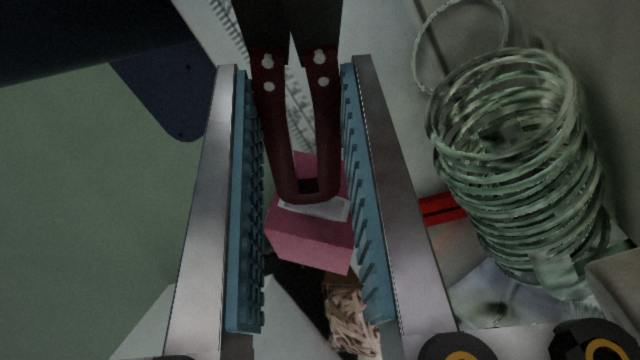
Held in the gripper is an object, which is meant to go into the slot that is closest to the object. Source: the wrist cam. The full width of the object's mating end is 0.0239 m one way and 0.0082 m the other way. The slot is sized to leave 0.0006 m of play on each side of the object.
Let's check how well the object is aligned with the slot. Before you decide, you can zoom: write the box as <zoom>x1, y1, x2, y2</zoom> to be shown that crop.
<zoom>200, 20, 470, 290</zoom>
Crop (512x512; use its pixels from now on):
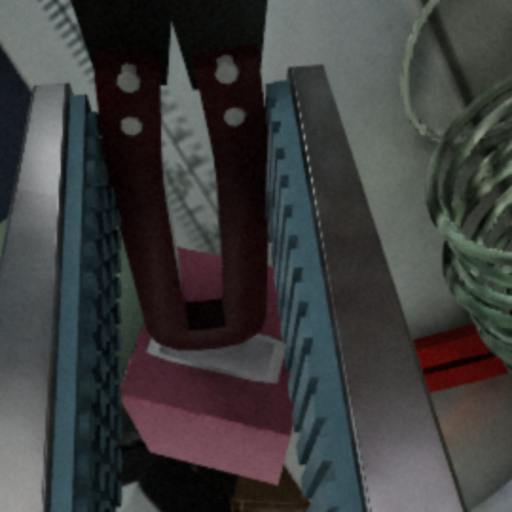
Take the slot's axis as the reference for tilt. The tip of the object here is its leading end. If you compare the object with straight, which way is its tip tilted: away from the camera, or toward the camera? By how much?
Toward the camera, 8 degrees
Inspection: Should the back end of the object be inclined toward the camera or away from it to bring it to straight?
The back end should be inclined 8° toward the camera.
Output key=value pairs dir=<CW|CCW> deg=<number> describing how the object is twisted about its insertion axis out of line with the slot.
dir=CCW deg=20
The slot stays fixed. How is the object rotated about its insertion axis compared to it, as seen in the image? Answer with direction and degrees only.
counterclockwise 20 degrees
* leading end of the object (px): (208, 335)
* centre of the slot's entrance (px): (216, 347)
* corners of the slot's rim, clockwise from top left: (169, 317), (275, 341), (266, 379), (157, 353)
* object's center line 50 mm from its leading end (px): (188, 159)
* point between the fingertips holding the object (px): (187, 153)
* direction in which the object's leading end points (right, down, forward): [0.03, 0.57, 0.82]
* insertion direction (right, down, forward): [0.02, 0.45, 0.89]
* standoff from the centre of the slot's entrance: 6.9 mm
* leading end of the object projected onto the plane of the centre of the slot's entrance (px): (209, 347)
